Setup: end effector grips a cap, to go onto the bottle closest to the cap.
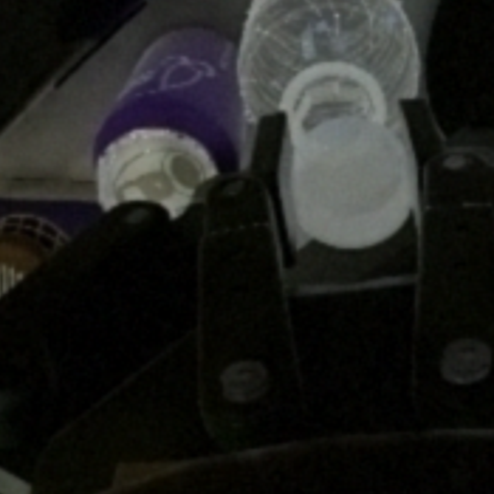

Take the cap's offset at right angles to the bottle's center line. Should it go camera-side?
No.

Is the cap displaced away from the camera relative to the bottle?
No

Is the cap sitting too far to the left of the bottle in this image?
No
